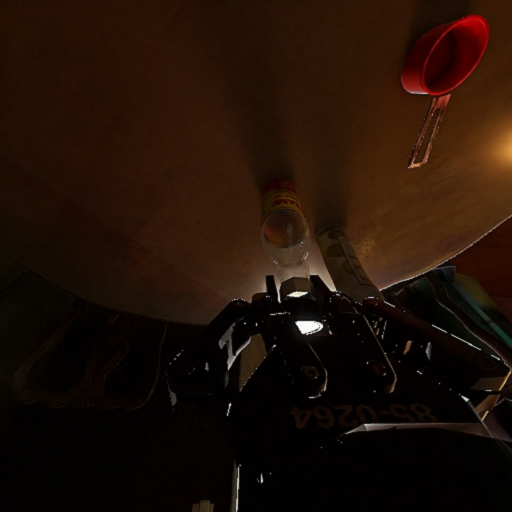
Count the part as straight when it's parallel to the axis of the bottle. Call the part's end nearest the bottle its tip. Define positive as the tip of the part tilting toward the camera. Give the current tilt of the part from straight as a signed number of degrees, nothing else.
9

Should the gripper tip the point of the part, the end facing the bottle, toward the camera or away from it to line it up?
Away from it

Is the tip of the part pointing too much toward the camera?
Yes

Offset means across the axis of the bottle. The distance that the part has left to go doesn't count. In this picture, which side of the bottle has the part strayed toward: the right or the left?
It has strayed toward the left.
